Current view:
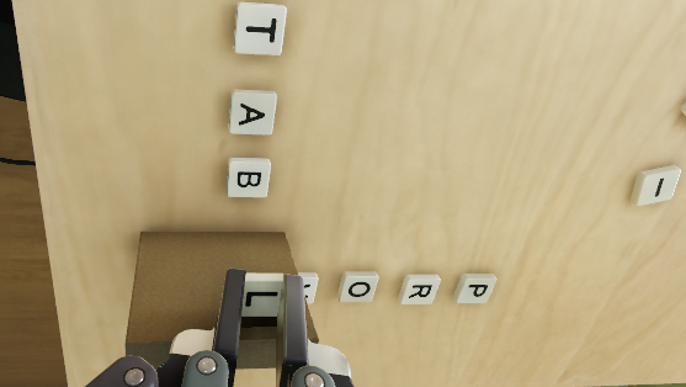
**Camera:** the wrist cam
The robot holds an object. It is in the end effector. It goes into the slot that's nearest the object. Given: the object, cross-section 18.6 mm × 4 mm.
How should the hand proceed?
It's lined up and straight, so slide it straight in.

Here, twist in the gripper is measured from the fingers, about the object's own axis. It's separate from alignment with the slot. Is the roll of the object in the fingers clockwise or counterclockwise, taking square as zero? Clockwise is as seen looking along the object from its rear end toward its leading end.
counterclockwise

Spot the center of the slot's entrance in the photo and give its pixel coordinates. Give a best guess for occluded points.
(252, 317)

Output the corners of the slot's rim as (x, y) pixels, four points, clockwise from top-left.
(220, 308), (281, 307), (285, 326), (222, 327)

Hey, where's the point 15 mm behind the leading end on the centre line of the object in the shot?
(262, 284)

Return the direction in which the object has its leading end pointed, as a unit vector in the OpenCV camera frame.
[-0.07, 0.87, 0.48]

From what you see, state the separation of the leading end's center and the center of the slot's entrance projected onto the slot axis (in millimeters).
2.7 mm

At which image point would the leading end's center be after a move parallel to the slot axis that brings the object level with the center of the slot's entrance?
(257, 318)

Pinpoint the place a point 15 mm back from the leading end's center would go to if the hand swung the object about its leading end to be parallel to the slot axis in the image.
(262, 283)
